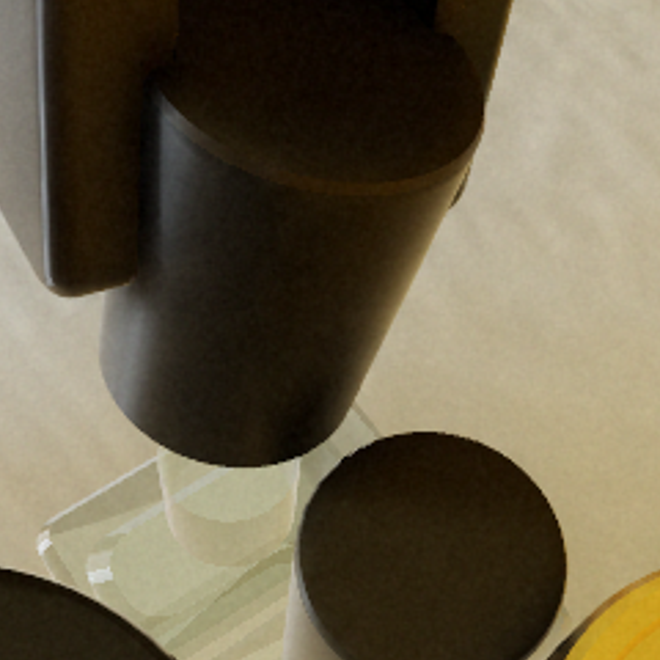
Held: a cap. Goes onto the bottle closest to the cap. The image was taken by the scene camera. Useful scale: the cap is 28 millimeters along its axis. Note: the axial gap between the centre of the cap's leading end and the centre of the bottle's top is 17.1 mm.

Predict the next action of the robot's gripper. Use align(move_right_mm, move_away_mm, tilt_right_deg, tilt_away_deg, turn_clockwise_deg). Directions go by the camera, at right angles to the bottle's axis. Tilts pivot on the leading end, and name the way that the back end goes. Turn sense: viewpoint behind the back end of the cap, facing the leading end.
align(-0.4, -0.1, -11, -4, 0)
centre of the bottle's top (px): (228, 455)
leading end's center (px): (230, 352)
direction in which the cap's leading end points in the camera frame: [-0.18, 0.51, 0.84]
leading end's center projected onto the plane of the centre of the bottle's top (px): (232, 454)
